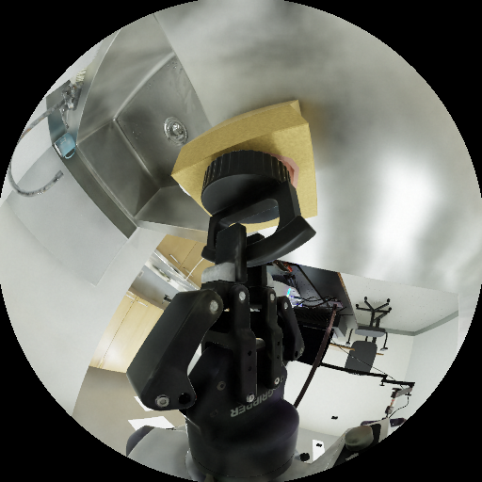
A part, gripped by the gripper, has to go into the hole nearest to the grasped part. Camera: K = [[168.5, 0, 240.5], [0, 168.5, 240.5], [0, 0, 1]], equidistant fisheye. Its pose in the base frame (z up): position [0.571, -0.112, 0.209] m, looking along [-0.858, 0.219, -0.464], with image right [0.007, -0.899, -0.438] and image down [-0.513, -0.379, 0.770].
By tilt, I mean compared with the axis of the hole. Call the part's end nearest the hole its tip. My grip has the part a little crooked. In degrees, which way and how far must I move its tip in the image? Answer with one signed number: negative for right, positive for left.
6°
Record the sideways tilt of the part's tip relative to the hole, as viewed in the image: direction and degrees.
Right, 6°
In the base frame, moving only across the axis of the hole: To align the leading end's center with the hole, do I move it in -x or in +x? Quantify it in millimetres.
-x, 14.1 mm
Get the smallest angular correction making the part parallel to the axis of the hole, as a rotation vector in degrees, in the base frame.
[4, 8, 4]
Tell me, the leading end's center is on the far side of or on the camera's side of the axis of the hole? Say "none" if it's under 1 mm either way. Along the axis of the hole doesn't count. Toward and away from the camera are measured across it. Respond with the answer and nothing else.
Camera's side
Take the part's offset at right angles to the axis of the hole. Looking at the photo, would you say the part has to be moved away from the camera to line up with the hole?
Yes
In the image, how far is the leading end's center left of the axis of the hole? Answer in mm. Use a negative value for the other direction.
5.6
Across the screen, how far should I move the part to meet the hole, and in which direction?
5.6 mm to the right
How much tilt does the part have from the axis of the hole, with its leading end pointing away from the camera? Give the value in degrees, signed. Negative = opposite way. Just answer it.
-8
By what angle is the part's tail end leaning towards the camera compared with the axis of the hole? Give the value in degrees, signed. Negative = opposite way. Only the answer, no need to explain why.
-8
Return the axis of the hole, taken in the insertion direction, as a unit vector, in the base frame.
[0.04, 0.48, -0.88]
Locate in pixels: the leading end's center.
(247, 182)
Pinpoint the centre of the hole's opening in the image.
(254, 188)
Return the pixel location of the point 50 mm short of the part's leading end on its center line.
(246, 240)
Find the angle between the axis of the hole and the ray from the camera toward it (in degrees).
44°
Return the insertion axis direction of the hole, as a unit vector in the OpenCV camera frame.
[-0.05, -0.88, 0.48]
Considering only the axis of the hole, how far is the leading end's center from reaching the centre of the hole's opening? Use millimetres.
6.9 mm
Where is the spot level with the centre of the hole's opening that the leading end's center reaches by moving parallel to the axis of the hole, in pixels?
(246, 176)
